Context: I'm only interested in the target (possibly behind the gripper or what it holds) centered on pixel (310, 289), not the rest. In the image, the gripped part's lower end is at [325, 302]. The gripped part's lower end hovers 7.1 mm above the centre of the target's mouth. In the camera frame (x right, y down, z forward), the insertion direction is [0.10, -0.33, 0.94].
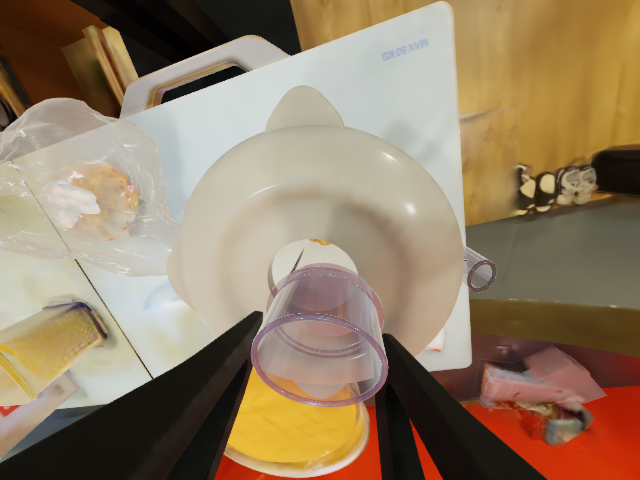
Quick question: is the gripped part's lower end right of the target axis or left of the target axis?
right

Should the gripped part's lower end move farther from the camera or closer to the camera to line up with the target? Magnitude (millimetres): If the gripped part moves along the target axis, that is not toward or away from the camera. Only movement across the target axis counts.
0.5 mm closer

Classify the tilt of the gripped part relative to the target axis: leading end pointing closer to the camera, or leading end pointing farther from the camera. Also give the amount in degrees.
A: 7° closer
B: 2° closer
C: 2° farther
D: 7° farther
A

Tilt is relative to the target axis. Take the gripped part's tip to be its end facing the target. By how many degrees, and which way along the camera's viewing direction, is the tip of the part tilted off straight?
7° toward the camera

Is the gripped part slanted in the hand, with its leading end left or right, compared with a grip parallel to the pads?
right

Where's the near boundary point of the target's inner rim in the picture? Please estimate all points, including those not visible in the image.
[327, 189]

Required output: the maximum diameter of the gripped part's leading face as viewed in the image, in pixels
94

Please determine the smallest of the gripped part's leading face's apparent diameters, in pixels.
73

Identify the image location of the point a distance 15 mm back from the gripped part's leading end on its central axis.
[321, 331]

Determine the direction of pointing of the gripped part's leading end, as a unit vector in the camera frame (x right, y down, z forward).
[0.11, -0.44, 0.89]

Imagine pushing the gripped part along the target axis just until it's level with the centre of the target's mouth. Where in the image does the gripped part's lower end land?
[326, 293]
